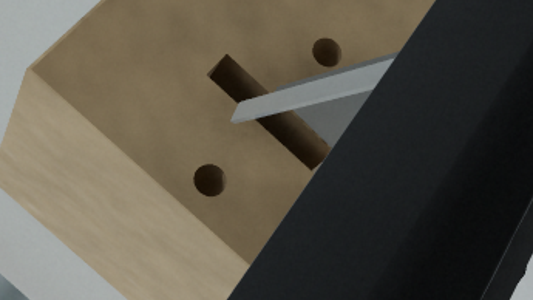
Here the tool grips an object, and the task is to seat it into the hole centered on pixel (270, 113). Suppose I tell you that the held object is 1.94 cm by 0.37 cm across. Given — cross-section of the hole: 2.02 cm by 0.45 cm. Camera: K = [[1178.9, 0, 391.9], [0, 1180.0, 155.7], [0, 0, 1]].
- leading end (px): (295,145)
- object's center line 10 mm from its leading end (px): (332,138)
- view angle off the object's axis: 28°
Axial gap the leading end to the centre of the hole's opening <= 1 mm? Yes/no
no
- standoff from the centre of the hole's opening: 5 mm
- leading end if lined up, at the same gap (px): (282,101)
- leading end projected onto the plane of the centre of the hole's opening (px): (283,156)
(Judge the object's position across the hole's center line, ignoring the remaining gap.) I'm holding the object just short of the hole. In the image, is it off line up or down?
down
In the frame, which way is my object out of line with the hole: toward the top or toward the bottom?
bottom
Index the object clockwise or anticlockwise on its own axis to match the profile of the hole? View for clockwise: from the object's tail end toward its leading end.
clockwise
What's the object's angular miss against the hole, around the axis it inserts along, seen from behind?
17 degrees counterclockwise
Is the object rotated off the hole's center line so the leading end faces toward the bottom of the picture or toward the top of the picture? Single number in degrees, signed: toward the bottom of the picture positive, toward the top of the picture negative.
-10
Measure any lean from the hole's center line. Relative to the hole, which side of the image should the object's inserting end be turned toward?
Right
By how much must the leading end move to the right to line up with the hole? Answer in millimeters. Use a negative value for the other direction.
-2
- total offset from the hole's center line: 6 mm
